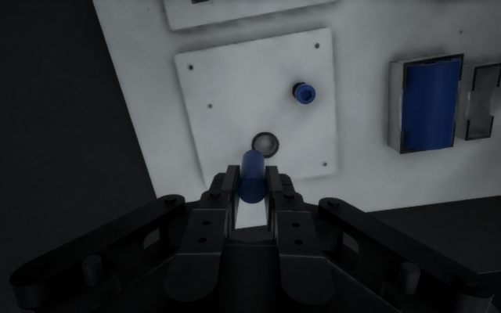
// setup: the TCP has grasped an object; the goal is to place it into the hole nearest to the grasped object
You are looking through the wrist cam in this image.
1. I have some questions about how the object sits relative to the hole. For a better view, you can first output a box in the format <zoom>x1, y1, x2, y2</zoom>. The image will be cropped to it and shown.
<zoom>210, 130, 310, 230</zoom>
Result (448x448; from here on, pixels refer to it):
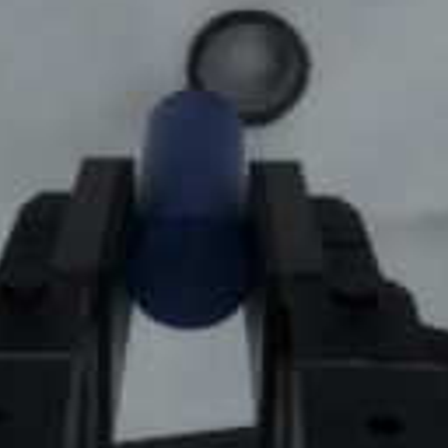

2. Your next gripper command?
Shift the object 10 mm to the right and 4 mm nearer to the camera. Then push it straight in.

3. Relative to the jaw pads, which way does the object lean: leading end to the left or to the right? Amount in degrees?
0 degrees

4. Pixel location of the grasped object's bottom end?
(194, 133)

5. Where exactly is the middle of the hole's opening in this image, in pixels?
(248, 69)

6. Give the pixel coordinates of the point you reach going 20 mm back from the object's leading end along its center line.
(192, 180)

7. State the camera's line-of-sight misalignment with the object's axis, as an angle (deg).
20

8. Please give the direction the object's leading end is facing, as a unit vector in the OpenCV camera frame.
[0.03, -0.34, 0.94]

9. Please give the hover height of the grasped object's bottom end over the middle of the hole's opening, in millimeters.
19

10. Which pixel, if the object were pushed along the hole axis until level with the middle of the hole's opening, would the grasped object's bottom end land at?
(194, 94)
